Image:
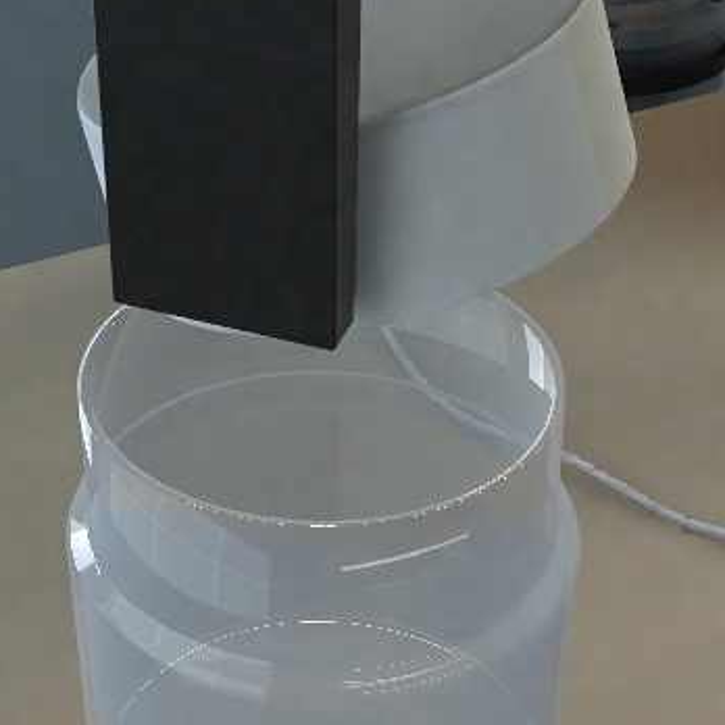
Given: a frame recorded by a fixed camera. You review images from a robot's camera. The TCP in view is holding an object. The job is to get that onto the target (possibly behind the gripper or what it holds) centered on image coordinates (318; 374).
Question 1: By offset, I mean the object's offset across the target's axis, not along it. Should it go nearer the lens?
Yes
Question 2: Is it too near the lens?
No
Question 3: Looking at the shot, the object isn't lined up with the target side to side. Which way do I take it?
Left
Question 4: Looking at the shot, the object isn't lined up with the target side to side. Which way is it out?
Right
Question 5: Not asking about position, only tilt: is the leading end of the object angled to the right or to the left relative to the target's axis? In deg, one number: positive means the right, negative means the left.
14
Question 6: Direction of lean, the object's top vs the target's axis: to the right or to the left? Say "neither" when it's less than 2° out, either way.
left
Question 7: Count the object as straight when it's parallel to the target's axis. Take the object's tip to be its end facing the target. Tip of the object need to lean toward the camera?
No
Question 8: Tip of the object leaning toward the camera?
Yes
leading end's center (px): [375, 202]
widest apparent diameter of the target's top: 489 px
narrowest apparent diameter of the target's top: 283 px
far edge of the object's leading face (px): [379, 98]
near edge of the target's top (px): [313, 530]
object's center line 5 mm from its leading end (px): [367, 169]
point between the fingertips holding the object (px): [347, 148]
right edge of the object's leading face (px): [636, 149]
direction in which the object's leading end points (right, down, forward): [0.28, 0.86, 0.43]
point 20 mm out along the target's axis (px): [319, 247]
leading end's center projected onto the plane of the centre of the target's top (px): [372, 308]
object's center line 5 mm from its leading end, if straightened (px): [376, 170]
